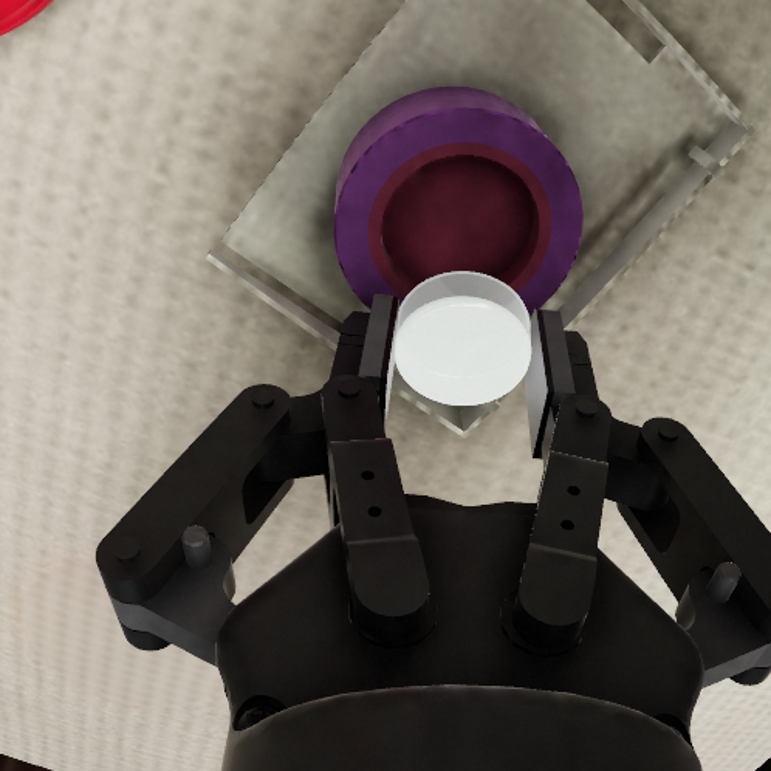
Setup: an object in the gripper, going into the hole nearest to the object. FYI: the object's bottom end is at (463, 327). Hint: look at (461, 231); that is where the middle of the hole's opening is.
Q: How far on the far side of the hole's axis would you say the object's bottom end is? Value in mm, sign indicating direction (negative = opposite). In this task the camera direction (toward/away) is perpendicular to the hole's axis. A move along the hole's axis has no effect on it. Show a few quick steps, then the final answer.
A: Leading end at (463, 327), hole at (461, 231)
Gap along the axis ≈ 4.5 mm
Pushed straight in, it lands at (461, 319)
Its miss has a component of 84.6 px to the far side
Scale that way ≈ 3.23 px/mm
Offset = 84.6 / 3.23 = 26.2 mm
Final answer: +26.2

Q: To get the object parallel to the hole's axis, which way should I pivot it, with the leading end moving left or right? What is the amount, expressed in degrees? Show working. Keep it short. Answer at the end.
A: Leading end at (463, 327)
10 mm back along its center line: (462, 349)
If it were straight, that would be at (467, 346)
The difference has a component of 6.3 px left
At about 3.73 px/mm, that's 6.3 / 3.73 = 1.7 mm
Its rear end leans asin(1.7 / 10) = 10° that way, so its leading end points right
Final answer: Left, 10°

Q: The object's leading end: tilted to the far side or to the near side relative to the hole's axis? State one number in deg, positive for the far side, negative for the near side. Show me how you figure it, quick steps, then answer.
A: Leading end at (463, 327)
10 mm back along its center line: (462, 349)
If it were straight, that would be at (467, 346)
The difference has a component of 2.4 px to the far side
At about 3.16 px/mm, that's 2.4 / 3.16 = 0.8 mm
Its rear end leans asin(0.8 / 10) = 5° that way, so its leading end points to the near side
Final answer: -5

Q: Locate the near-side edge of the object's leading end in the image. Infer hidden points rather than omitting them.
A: (445, 272)

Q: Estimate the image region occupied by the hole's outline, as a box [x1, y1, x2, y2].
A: [380, 155, 539, 302]

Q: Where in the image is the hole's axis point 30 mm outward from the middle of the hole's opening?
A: (477, 281)

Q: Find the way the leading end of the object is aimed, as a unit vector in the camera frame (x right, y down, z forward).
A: [0.00, -0.55, 0.84]

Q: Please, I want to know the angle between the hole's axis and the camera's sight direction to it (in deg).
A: 24°
